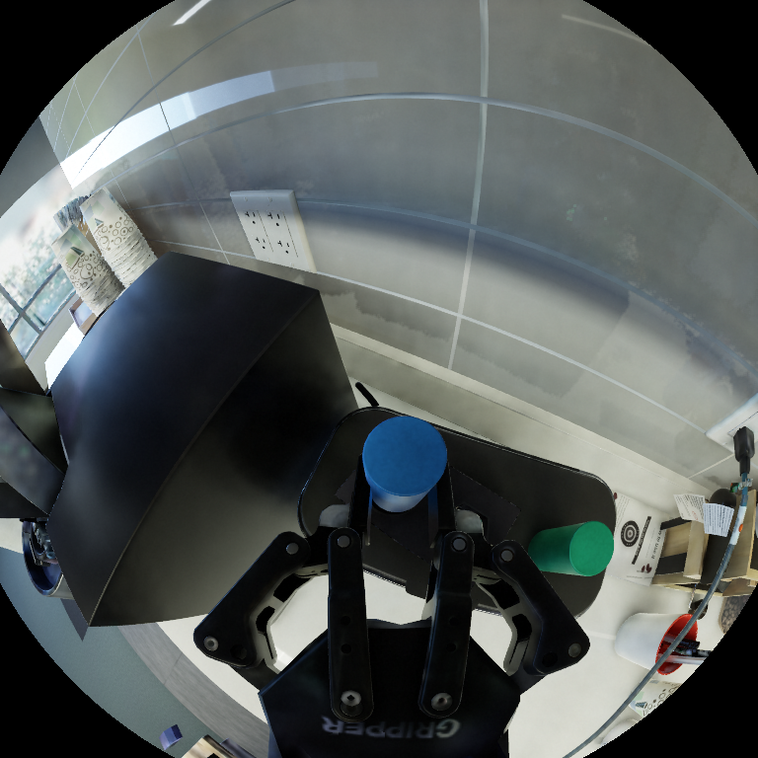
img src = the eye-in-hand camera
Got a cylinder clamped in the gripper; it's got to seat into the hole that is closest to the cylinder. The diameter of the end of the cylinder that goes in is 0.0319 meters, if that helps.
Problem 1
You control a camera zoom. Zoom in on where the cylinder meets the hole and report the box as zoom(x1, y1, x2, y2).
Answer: zoom(320, 430, 430, 540)
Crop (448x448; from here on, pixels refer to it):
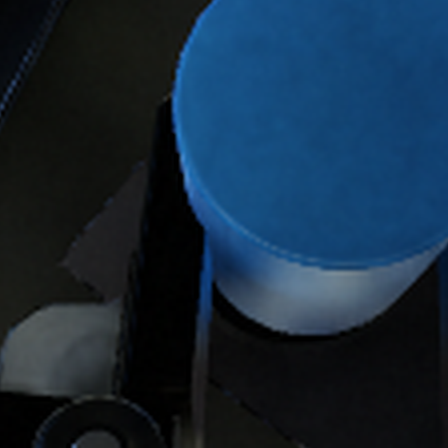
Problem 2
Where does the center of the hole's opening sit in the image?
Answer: [299, 228]
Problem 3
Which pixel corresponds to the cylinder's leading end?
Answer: [313, 223]
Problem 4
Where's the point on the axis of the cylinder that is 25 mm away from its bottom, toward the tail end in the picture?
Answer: [324, 186]
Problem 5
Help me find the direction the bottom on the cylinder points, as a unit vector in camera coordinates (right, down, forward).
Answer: [0.01, 0.51, 0.86]
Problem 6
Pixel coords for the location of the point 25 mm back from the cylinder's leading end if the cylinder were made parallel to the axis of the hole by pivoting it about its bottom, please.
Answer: [305, 181]
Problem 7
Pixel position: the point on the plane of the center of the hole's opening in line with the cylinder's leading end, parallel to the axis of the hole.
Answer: [315, 232]
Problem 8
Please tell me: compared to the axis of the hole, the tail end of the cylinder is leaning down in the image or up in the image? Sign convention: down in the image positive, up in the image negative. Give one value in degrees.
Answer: 1
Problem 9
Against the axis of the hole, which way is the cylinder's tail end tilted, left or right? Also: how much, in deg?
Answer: 5° right
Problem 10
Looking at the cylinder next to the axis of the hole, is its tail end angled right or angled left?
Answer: Right
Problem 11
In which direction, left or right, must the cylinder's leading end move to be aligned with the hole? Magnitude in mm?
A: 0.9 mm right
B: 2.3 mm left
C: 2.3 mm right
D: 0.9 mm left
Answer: B
